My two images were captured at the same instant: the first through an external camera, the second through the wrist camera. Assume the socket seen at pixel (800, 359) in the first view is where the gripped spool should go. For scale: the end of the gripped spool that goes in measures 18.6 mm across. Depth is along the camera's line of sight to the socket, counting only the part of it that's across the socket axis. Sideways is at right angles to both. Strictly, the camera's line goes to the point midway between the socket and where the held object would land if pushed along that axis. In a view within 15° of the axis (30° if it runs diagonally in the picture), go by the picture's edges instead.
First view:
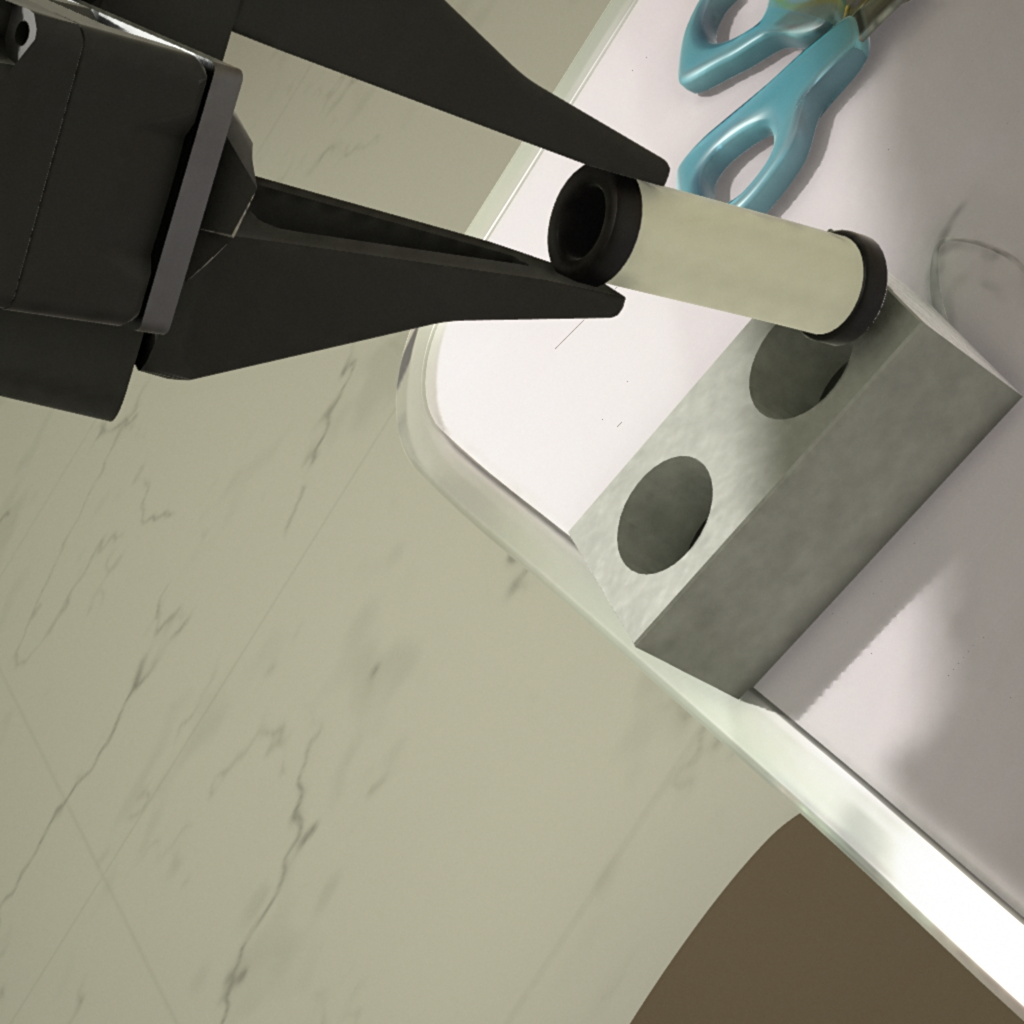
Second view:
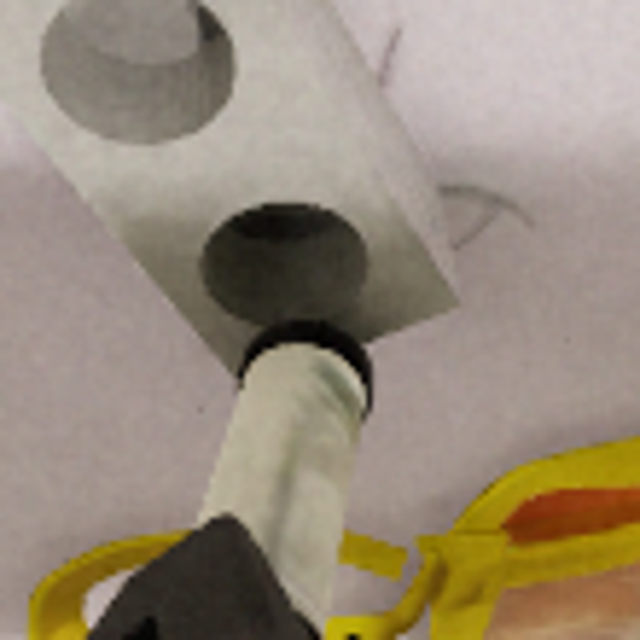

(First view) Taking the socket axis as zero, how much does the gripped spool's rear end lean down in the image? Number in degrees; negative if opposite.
15
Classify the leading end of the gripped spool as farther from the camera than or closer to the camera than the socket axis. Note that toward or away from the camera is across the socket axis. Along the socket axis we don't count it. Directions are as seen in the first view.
closer
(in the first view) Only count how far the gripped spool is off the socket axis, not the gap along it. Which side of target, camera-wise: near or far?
Near.
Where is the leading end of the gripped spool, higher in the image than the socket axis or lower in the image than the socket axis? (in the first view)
higher
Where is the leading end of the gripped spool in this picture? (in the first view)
[849, 290]
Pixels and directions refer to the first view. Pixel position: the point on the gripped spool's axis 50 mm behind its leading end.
[605, 217]
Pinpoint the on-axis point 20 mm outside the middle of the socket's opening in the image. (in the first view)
[722, 306]
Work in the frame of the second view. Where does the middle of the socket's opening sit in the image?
[285, 267]
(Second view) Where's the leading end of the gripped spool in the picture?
[308, 374]
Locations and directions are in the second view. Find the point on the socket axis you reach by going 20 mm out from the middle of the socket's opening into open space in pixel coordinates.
[290, 380]
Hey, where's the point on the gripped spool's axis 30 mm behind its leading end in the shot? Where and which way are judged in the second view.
[275, 529]
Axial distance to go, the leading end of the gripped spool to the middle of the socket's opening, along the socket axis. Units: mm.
5.4 mm
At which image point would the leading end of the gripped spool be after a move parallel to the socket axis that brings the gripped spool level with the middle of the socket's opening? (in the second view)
[306, 345]
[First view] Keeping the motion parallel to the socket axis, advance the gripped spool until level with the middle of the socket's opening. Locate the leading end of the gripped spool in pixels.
[869, 305]
